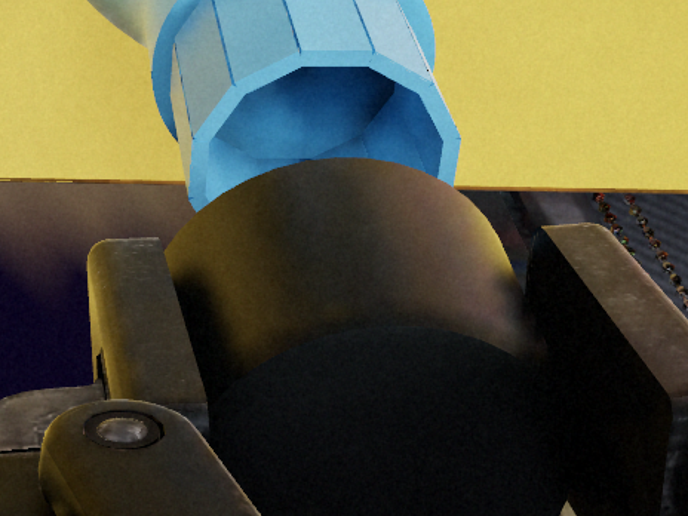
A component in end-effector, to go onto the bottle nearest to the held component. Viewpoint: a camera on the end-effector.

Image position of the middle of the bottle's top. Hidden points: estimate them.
(323, 169)
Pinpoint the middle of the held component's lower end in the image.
(325, 312)
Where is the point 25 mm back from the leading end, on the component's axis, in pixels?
(372, 474)
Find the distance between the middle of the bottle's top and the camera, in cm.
20.6 cm
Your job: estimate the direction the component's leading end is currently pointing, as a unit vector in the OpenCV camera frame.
[0.00, -0.53, 0.85]
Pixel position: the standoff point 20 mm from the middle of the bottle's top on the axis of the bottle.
(353, 266)
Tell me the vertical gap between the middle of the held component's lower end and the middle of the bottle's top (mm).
28.8 mm
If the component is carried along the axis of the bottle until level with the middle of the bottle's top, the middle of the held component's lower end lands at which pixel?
(285, 166)
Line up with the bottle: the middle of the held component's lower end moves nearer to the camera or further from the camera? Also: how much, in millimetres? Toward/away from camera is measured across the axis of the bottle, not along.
further, 1.8 mm
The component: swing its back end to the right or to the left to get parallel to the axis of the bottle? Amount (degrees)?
left, 1 degree
